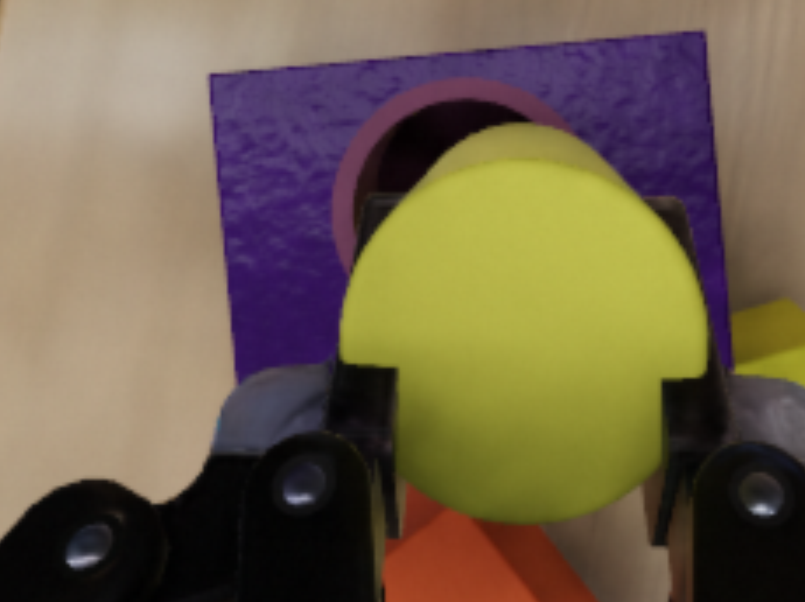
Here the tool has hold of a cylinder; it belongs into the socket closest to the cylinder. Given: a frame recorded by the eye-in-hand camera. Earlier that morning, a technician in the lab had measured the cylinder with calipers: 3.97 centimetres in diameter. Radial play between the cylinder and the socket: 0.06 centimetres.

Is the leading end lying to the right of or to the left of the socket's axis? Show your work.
Leading end at (521, 233), socket at (465, 212)
Gap along the axis ≈ 0.5 mm
Pushed straight in, it lands at (521, 232)
Its miss has a component of 55.9 px to the right
Scale that way ≈ 5.54 px/mm
Offset = 55.9 / 5.54 = 10.1 mm
=> Right

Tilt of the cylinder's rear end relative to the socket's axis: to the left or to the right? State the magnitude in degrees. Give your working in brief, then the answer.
Leading end at (521, 233)
50 mm back along its center line: (523, 292)
If it were straight, that would be at (528, 293)
The difference has a component of 5.0 px to the left
At about 7.6 px/mm, that's 5.0 / 7.6 = 0.7 mm
Its rear end leans asin(0.7 / 50) = 1° that way, so its leading end points to the right
=> Left, 1°

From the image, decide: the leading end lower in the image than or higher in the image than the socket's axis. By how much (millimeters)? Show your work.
Leading end at (521, 233), socket at (465, 212)
Gap along the axis ≈ 0.5 mm
Pushed straight in, it lands at (521, 232)
Its miss has a component of 20.2 px toward the bottom of the picture
Scale that way ≈ 5.53 px/mm
Offset = 20.2 / 5.53 = 3.7 mm
=> Lower, 3.7 mm

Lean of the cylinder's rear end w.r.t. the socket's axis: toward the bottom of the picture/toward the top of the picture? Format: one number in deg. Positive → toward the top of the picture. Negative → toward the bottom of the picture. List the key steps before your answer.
Leading end at (521, 233)
50 mm back along its center line: (523, 292)
If it were straight, that would be at (528, 293)
The difference has a component of 0.8 px toward the top of the picture
At about 7.57 px/mm, that's 0.8 / 7.57 = 0.1 mm
Its rear end leans asin(0.1 / 50) = 0° that way
=> 0

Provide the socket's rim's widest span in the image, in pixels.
227 px

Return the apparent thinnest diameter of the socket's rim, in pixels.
224 px
